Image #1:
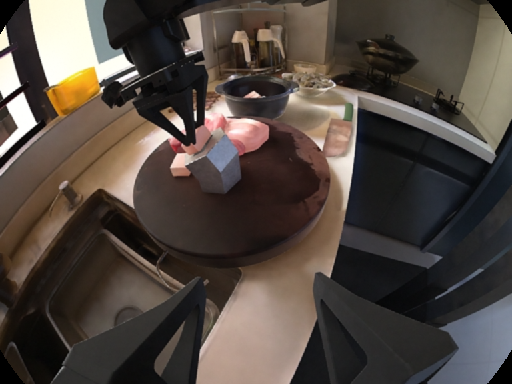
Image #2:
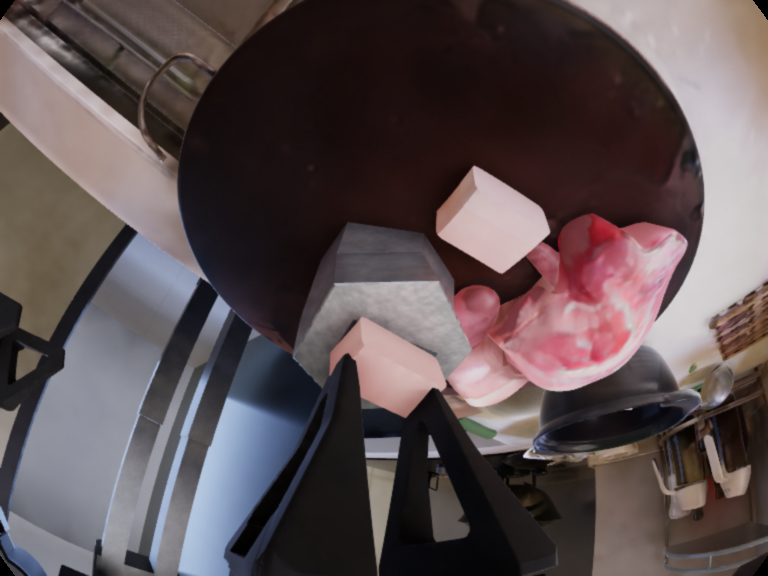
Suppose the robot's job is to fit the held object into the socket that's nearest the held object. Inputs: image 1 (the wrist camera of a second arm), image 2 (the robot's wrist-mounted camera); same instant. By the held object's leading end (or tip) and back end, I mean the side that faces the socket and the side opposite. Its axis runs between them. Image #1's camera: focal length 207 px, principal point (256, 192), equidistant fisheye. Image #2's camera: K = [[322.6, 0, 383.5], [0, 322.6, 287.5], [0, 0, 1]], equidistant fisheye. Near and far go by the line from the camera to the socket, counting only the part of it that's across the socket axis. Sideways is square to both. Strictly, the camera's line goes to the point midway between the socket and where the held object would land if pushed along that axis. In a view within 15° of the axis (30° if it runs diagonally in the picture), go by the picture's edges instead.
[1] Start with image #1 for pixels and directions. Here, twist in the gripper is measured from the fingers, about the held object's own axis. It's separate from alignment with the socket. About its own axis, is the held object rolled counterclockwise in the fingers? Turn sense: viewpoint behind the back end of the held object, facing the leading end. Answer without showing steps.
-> no
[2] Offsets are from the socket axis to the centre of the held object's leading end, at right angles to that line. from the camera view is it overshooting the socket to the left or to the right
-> to the left
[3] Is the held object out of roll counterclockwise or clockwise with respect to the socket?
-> clockwise
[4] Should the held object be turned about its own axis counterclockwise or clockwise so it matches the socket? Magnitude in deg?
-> 8° counterclockwise
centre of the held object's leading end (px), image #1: (200, 145)
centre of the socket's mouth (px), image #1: (203, 145)
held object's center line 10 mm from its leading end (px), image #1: (196, 139)
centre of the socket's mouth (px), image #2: (385, 355)
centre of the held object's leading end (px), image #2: (385, 353)
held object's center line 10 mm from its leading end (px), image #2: (388, 370)
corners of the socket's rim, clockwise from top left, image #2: (355, 316), (438, 353), (410, 387), (329, 356)
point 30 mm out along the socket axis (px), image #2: (394, 409)
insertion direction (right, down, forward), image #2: [-0.10, -0.45, 0.89]
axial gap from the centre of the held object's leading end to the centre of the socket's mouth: 2 mm
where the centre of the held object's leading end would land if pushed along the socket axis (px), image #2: (384, 350)
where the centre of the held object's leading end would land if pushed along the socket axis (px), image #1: (201, 146)
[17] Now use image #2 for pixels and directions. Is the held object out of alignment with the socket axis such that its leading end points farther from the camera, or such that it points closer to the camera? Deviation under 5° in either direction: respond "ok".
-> ok
